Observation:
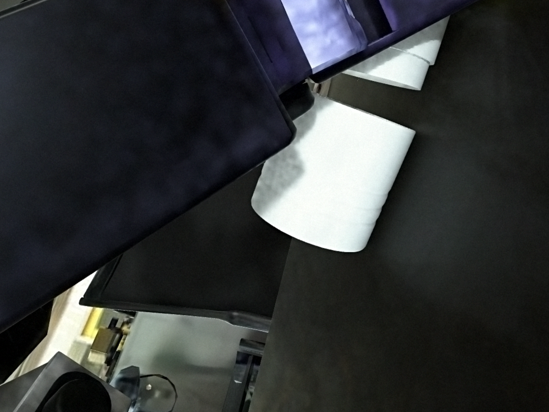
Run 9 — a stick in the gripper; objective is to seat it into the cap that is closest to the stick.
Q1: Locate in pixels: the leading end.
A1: (366, 79)
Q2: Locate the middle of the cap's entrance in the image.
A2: (353, 107)
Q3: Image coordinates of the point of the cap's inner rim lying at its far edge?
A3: (353, 107)
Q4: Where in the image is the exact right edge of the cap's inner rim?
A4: (410, 129)
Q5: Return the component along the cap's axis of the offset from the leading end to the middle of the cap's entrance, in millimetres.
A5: 7.0
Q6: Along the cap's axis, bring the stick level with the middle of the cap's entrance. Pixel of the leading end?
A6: (355, 108)
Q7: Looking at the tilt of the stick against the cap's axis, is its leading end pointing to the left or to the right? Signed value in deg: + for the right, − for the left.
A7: 6.2
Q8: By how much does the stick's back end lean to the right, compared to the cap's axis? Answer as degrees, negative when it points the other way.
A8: -6.2
